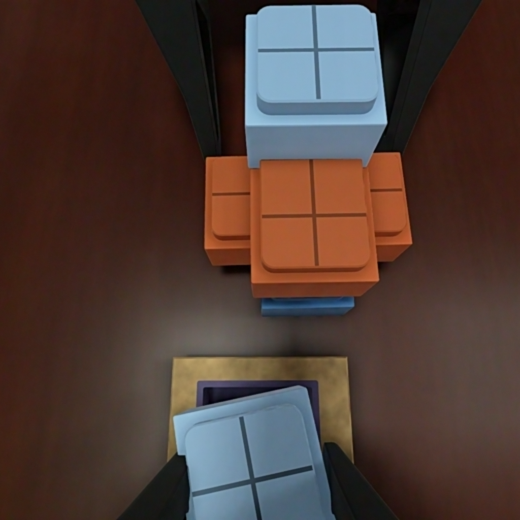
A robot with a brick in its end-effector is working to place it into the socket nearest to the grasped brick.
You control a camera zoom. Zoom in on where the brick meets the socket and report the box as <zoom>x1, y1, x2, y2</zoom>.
<zoom>130, 270, 380, 520</zoom>
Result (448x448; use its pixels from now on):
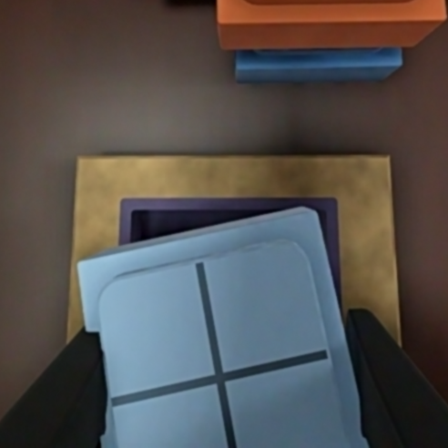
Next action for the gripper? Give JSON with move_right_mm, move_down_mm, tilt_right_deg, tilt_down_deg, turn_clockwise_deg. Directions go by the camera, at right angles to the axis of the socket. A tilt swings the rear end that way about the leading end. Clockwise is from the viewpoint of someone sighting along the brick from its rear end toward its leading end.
{"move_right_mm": 0.2, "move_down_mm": -0.1, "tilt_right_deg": 0, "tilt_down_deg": 0, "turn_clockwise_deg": 11}
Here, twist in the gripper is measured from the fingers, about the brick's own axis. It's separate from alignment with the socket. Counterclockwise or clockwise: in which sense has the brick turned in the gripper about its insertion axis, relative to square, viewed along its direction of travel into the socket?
Counterclockwise
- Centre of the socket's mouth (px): (228, 315)
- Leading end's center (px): (225, 336)
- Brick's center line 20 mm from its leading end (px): (220, 369)
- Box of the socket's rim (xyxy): [123, 209, 334, 429]
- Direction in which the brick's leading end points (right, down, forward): [0.02, 0.28, 0.96]
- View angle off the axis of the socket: 9°
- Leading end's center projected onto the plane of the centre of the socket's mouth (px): (227, 316)
